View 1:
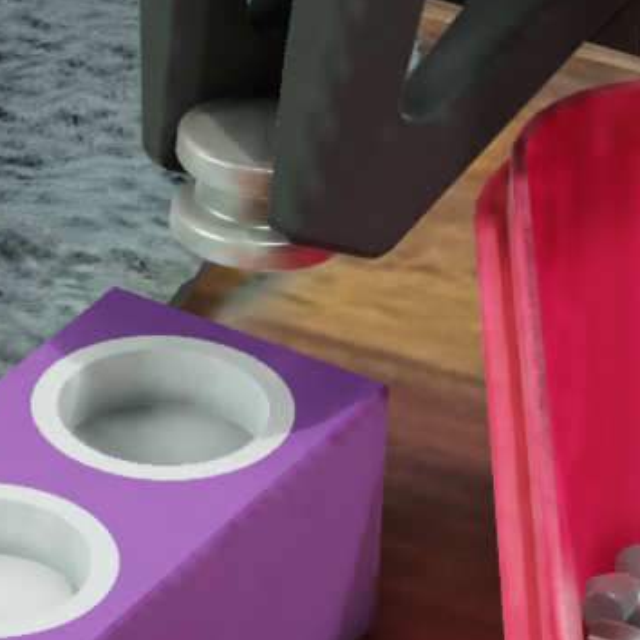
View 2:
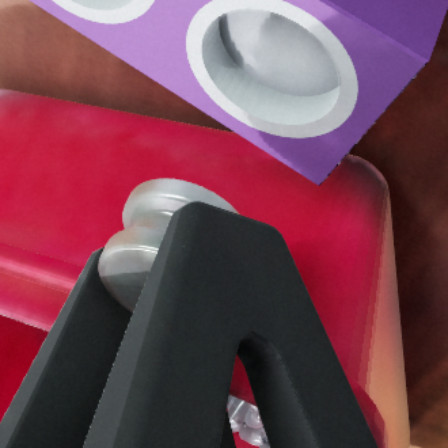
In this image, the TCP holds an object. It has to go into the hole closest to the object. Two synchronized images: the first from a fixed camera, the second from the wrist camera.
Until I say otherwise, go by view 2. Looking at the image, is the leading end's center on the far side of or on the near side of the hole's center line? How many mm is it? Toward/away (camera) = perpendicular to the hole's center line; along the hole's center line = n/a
9.1 mm to the far side
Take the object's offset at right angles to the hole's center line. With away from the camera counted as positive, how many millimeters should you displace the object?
-9.1 mm
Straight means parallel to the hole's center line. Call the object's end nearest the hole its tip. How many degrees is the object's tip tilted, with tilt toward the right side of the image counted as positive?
-6°
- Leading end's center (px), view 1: [257, 233]
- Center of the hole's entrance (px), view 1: [163, 406]
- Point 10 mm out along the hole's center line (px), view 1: [166, 319]
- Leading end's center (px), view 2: [189, 221]
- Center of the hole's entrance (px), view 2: [268, 68]
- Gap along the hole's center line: 22.3 mm
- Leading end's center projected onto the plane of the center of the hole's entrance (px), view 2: [252, 108]
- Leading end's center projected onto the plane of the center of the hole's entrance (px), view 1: [249, 429]
